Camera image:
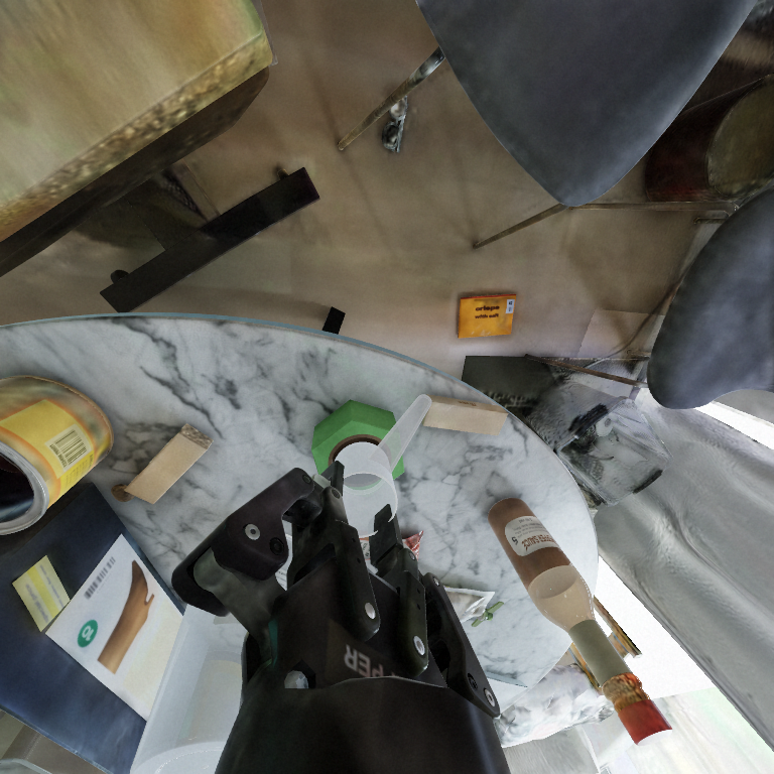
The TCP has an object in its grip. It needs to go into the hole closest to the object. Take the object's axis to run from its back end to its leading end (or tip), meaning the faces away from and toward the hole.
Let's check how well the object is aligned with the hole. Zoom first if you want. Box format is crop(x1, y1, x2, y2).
crop(310, 400, 460, 550)
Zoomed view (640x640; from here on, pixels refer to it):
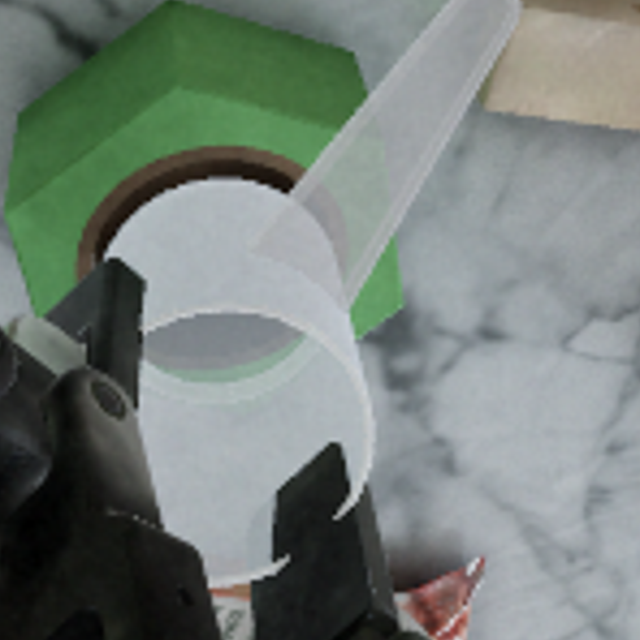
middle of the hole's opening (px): [213, 263]
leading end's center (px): [219, 287]
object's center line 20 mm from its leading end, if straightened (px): [226, 364]
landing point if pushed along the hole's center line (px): [216, 261]
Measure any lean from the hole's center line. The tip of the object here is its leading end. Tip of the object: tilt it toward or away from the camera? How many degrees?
Toward, 11°
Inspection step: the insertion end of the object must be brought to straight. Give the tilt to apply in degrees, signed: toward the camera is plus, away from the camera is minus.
11°
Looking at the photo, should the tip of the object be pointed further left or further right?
It should be pointed further left.
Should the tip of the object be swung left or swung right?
It should be swung left.
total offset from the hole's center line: 1 mm
